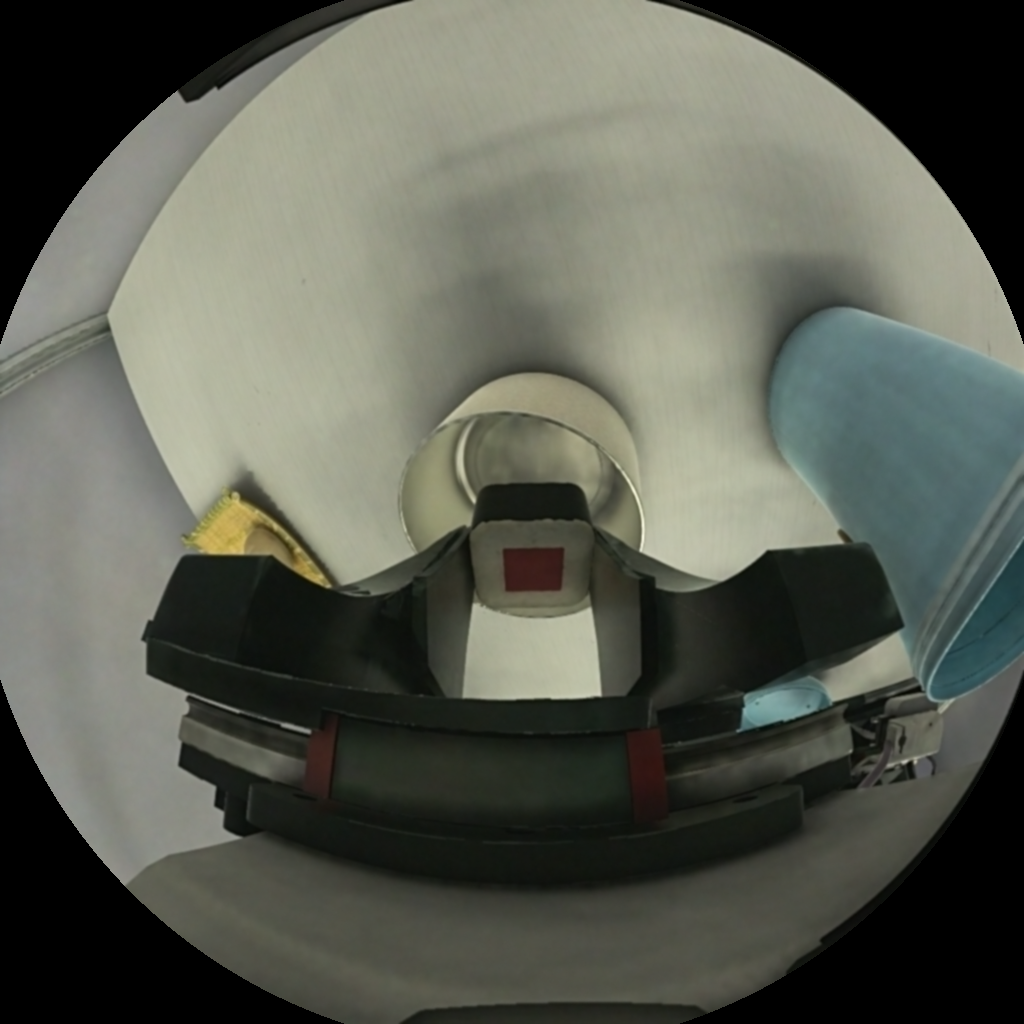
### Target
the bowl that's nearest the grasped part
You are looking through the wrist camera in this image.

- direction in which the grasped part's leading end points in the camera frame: [0.02, -0.56, 0.83]
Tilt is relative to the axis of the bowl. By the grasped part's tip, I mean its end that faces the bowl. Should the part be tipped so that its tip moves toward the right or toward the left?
Its tip should move toward the right.
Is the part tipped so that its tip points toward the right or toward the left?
Its tip points toward the left.
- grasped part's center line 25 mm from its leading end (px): (532,569)
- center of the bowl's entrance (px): (513,535)
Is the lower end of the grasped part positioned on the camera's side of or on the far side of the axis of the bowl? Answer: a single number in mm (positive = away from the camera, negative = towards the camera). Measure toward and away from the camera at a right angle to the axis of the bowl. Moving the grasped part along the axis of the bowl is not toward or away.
-15
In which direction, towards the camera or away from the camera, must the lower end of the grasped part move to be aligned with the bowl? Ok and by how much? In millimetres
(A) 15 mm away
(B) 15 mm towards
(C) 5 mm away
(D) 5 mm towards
A
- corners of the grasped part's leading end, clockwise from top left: (473,481), (587,480), (579,564), (483,566)
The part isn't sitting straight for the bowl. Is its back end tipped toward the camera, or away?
Toward
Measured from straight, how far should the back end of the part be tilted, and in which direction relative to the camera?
3.6°, away from the camera
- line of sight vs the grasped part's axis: 36.6°
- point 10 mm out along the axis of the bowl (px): (508,549)
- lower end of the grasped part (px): (531,526)
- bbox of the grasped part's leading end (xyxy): [473, 480, 587, 566]
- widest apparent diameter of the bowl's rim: 245 px
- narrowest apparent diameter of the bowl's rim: 193 px
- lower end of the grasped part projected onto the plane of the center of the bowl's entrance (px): (535,514)
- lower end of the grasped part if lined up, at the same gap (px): (509,547)
